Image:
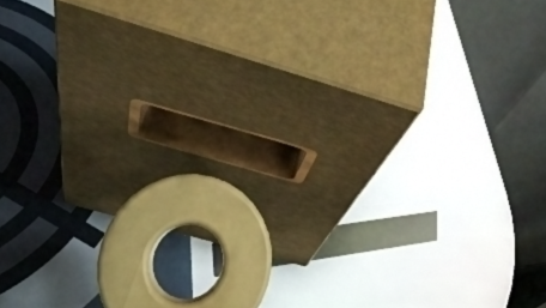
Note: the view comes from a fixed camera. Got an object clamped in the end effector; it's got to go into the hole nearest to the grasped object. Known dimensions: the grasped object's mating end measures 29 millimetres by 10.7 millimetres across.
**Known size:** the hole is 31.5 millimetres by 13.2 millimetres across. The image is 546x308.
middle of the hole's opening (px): [221, 143]
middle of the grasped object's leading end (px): [212, 178]
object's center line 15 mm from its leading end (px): [186, 261]
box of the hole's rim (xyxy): [137, 101, 308, 180]
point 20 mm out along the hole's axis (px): [189, 242]
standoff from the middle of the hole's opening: 8 mm
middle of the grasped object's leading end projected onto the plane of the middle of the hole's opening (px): [224, 140]
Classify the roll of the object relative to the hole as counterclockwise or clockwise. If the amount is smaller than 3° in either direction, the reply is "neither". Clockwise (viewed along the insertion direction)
neither
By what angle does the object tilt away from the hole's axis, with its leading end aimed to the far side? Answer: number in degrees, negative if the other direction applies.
-22
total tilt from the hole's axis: 22°
